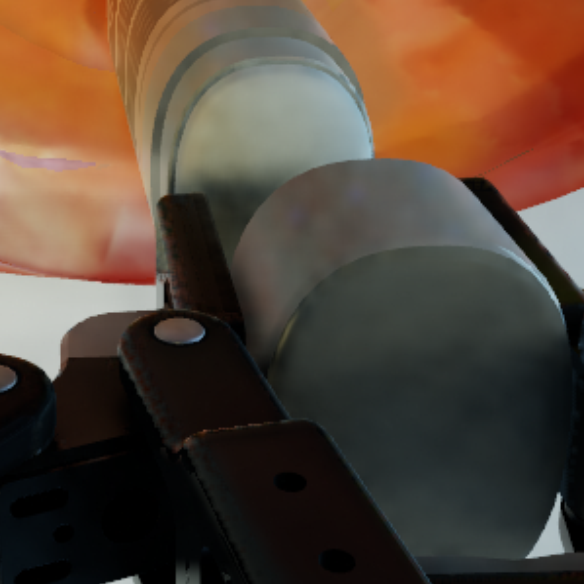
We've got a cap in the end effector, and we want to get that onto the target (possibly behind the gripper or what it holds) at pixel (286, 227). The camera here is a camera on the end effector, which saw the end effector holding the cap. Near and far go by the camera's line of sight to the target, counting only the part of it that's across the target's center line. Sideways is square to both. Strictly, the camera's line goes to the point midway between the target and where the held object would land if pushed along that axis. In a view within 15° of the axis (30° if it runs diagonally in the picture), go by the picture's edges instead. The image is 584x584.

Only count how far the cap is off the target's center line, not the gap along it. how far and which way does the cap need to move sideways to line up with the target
2 mm left
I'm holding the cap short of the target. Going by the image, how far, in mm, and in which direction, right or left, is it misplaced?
2 mm, right
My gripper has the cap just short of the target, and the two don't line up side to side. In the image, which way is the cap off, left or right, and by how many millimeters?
Right, 2 mm
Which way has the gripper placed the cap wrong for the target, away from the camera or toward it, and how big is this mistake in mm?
Away from the camera, 3 mm.
